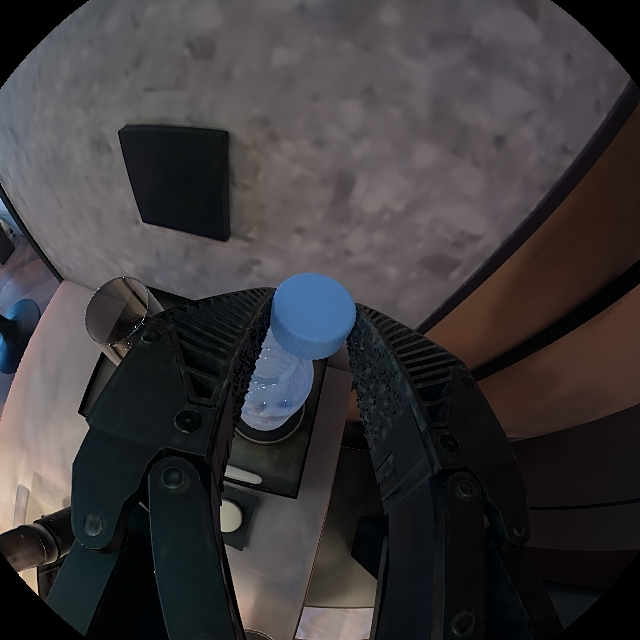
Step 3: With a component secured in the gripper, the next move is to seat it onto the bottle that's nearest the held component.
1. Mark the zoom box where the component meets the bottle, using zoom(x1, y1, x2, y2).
zoom(190, 220, 390, 420)
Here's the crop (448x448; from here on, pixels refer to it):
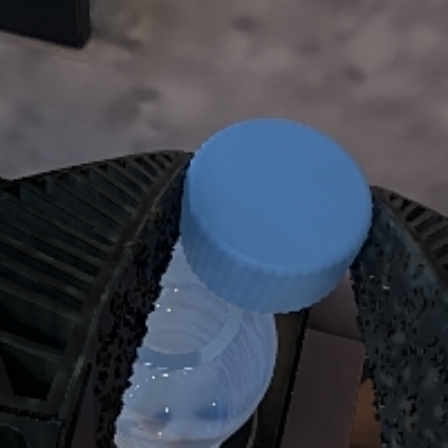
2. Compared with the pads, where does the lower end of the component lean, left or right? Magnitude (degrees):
0.3° right
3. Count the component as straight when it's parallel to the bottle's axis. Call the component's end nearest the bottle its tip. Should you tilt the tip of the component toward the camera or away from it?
away
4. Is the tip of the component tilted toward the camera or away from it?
toward
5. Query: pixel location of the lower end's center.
[266, 233]
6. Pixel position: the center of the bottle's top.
[176, 285]
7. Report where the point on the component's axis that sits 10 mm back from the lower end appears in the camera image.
[277, 201]
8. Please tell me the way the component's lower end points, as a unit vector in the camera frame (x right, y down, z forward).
[-0.21, 0.53, 0.82]
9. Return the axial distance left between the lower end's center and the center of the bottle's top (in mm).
30.1
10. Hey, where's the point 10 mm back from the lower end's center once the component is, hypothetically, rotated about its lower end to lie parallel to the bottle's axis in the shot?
[277, 205]
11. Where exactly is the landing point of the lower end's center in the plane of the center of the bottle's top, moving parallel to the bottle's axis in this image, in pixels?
[243, 295]
